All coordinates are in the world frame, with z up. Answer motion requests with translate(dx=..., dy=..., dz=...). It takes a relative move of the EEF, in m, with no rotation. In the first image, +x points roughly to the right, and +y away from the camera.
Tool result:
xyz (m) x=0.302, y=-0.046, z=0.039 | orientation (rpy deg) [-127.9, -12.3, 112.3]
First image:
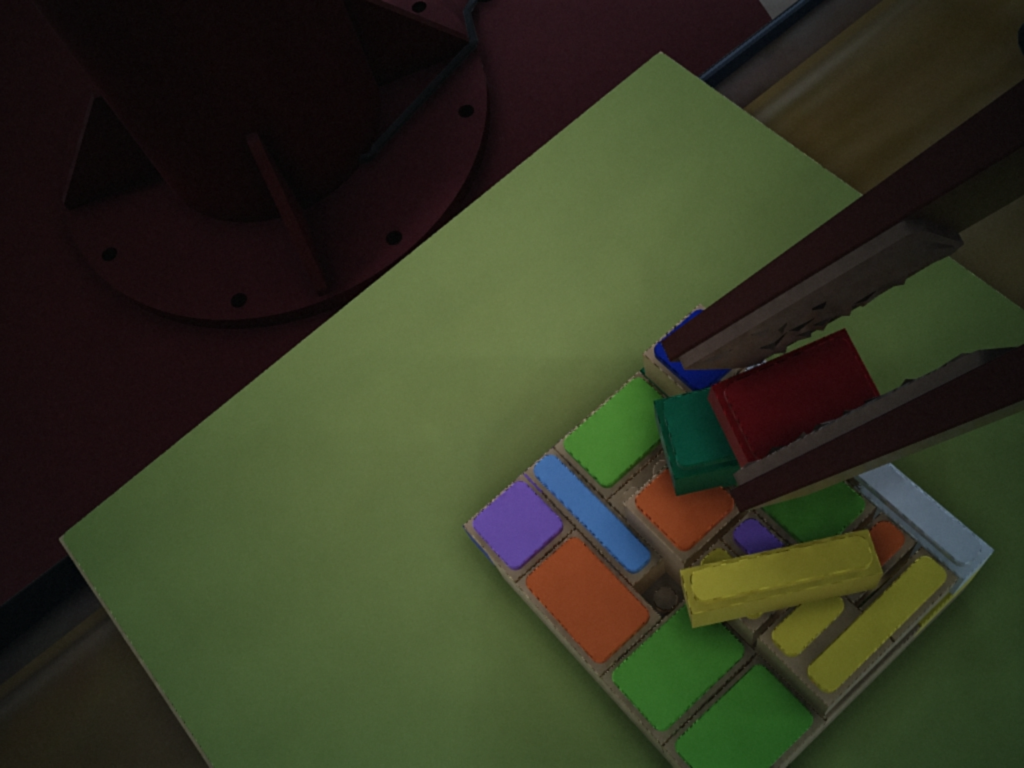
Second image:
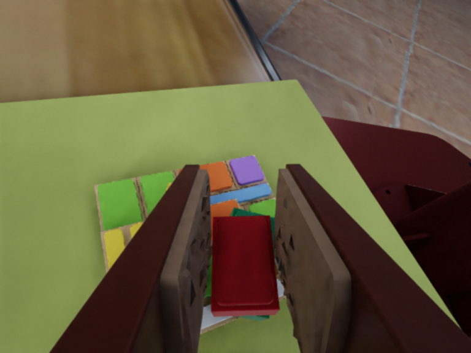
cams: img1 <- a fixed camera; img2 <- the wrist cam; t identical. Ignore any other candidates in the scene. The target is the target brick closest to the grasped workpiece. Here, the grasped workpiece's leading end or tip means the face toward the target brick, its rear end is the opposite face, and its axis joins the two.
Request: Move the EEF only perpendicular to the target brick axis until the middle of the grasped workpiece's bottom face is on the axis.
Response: translate(dx=-0.006, dy=0.002, dz=0.000)
